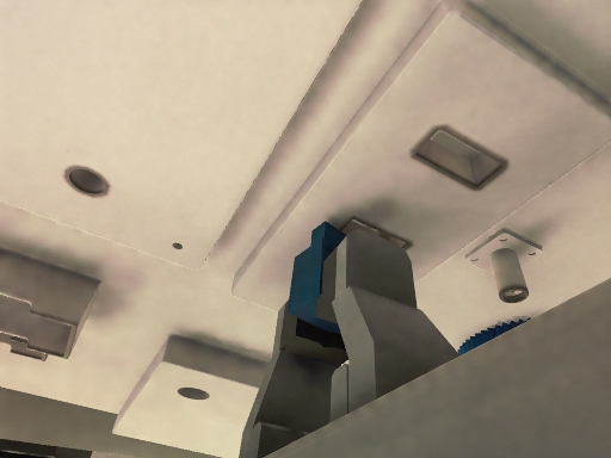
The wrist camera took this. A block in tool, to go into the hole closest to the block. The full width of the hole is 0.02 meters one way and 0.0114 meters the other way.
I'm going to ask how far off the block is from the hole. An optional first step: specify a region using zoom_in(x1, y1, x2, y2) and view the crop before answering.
zoom_in(180, 80, 460, 360)
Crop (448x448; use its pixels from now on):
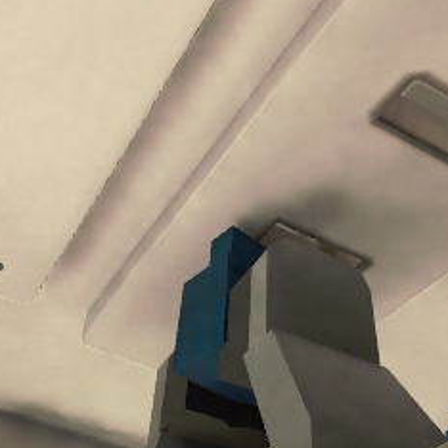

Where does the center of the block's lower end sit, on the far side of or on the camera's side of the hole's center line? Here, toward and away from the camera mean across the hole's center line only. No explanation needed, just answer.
camera's side

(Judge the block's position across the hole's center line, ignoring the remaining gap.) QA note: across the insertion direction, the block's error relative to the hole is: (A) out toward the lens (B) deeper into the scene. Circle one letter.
A

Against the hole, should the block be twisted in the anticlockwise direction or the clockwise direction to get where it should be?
anticlockwise

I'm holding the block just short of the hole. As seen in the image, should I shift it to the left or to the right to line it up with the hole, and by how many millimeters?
To the right, 9.6 mm

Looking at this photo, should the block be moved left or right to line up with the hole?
It should be moved right.
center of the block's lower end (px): (252, 257)
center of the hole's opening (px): (305, 260)
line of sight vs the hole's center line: 50°
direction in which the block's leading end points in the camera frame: [0.09, -0.74, 0.67]
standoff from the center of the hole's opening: 3.6 mm
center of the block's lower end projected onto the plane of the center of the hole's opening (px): (253, 243)
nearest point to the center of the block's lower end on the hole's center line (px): (305, 274)
